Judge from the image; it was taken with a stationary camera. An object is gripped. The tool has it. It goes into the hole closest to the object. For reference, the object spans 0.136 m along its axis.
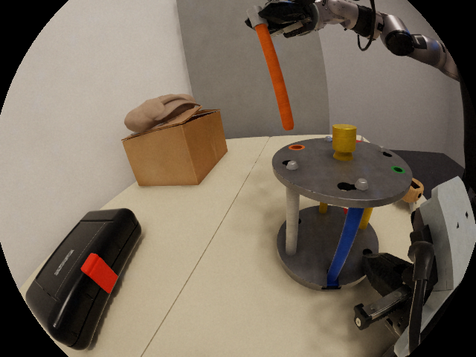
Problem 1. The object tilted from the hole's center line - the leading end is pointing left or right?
right

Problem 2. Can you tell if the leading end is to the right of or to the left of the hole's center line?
left

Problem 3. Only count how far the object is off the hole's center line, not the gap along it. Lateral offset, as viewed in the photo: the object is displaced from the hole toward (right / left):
Left

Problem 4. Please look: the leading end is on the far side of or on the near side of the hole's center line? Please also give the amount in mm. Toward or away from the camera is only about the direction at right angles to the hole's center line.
Hard to tell from this view: somewhere between 17.0 mm to the near side and 2.0 mm to the near side. A closer look or another angle would help.

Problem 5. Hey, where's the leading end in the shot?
(289, 129)

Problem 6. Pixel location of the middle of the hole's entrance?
(296, 147)

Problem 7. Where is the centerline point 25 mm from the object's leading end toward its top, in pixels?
(283, 105)

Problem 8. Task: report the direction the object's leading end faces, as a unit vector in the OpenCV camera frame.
[0.26, 0.89, 0.38]

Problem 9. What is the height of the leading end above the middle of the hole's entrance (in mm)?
20.9

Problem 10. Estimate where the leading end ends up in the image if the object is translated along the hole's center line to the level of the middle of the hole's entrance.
(290, 149)

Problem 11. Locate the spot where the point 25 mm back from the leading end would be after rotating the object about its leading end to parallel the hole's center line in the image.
(286, 104)

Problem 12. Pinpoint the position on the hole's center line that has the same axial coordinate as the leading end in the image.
(295, 128)
